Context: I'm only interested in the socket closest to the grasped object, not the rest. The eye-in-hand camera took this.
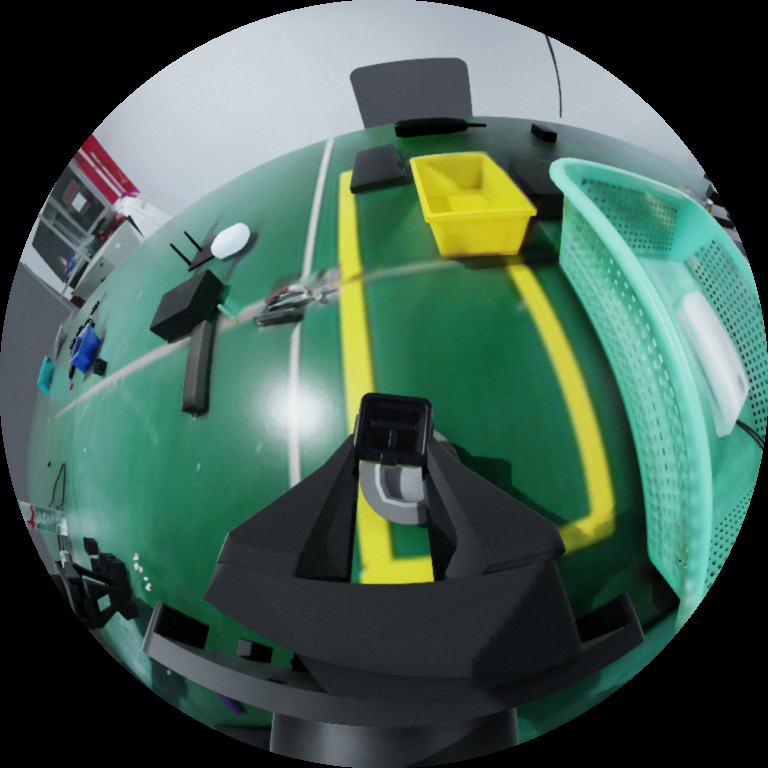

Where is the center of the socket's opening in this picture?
(409, 474)
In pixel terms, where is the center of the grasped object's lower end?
(394, 439)
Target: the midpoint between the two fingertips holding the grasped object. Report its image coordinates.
(390, 443)
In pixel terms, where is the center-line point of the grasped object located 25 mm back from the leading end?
(393, 426)
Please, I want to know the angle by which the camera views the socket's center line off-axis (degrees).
6 degrees
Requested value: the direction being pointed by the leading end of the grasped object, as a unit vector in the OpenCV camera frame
[0.06, 0.40, 0.91]
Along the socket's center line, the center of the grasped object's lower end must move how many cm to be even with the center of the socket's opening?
Hard to tell from nearly end-on: roughly 1.90 to 3.60 cm. A look from the side would settle it.
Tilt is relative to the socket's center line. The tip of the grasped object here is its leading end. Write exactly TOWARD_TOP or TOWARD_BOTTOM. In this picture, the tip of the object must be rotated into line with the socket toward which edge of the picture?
TOWARD_TOP
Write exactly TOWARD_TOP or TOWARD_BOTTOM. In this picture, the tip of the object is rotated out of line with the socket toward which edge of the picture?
TOWARD_BOTTOM
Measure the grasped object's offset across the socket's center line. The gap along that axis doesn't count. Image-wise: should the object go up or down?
Down
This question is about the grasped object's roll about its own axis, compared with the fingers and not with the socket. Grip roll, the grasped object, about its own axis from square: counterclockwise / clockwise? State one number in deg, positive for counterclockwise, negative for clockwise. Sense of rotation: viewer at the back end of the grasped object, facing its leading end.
-9
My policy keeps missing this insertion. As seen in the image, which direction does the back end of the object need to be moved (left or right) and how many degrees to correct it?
Left, 8 degrees
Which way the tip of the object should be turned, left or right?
It should be turned to the right.
